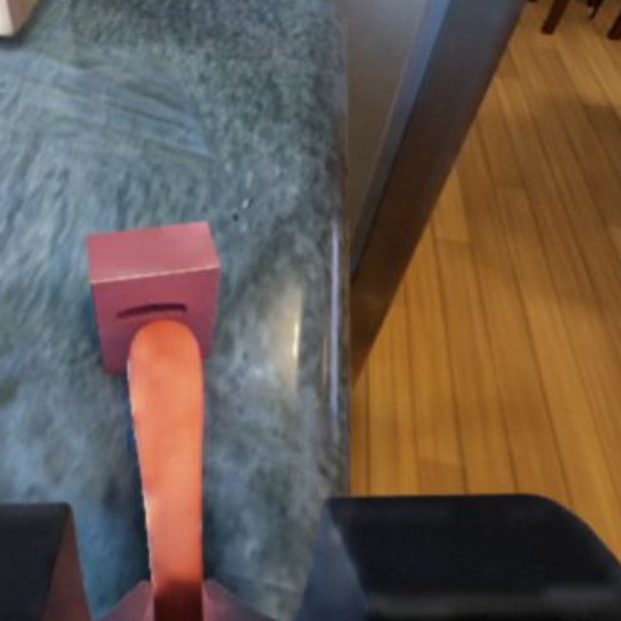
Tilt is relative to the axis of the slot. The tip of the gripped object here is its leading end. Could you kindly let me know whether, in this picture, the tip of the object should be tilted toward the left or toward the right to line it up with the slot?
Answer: The tip should be tilted toward the left.
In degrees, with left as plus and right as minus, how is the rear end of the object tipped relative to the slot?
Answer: +6.0°
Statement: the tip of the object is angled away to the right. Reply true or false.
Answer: true
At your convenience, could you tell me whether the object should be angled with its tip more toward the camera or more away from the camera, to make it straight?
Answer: Away
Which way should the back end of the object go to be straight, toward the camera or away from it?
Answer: Toward the camera, by 5.6°.
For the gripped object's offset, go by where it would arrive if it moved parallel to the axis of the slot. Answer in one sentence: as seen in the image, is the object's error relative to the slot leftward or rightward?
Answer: Its error is rightward.
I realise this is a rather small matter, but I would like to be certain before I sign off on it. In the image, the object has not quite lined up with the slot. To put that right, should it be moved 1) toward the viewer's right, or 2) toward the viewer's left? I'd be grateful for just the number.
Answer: 2
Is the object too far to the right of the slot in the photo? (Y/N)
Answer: Y
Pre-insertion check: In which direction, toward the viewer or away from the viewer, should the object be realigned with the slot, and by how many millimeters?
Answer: Toward the viewer, 6.7 mm
